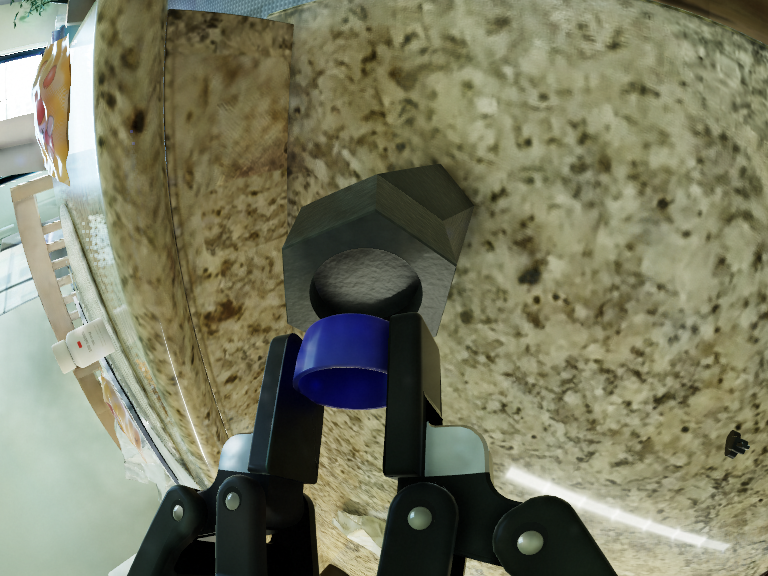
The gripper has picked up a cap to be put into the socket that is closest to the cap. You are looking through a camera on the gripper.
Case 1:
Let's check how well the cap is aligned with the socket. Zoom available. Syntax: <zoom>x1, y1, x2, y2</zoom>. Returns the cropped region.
<zoom>250, 160, 480, 390</zoom>
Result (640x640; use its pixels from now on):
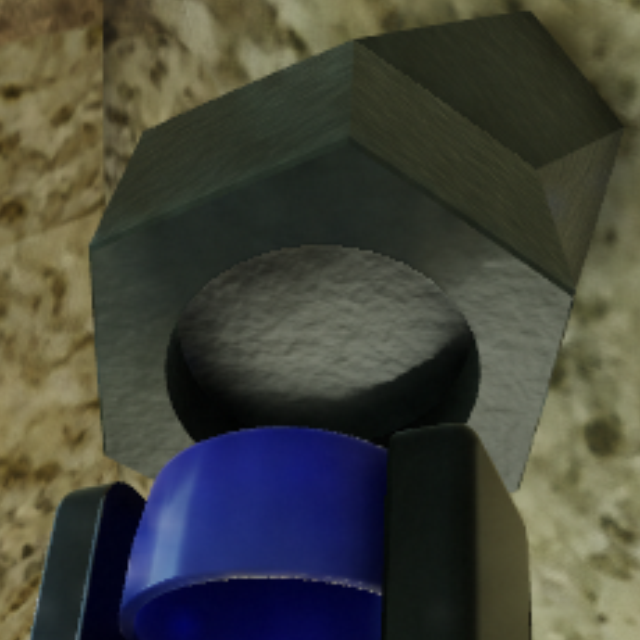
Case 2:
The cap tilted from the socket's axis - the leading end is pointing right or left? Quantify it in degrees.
0 degrees
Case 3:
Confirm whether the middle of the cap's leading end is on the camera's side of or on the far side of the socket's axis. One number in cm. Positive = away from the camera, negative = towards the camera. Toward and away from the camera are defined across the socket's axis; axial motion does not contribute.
0.03
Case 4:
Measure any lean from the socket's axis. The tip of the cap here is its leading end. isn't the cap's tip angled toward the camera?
yes
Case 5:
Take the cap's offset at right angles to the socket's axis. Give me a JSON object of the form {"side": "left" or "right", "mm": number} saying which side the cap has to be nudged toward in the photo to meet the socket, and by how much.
{"side": "right", "mm": 2.0}
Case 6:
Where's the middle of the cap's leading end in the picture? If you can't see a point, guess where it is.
[294, 499]
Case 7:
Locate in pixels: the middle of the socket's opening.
[321, 383]
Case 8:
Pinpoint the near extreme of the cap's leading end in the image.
[299, 418]
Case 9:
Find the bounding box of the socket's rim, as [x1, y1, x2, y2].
[165, 245, 479, 495]
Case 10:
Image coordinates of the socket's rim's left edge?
[162, 371]
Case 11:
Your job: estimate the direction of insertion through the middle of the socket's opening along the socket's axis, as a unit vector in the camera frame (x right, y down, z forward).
[0.00, -0.61, 0.80]
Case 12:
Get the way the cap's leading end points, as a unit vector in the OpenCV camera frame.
[0.02, -0.79, 0.62]
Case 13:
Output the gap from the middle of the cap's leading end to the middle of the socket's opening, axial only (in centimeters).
1.79 cm
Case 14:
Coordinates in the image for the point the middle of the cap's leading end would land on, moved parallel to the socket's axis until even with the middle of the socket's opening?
[304, 384]
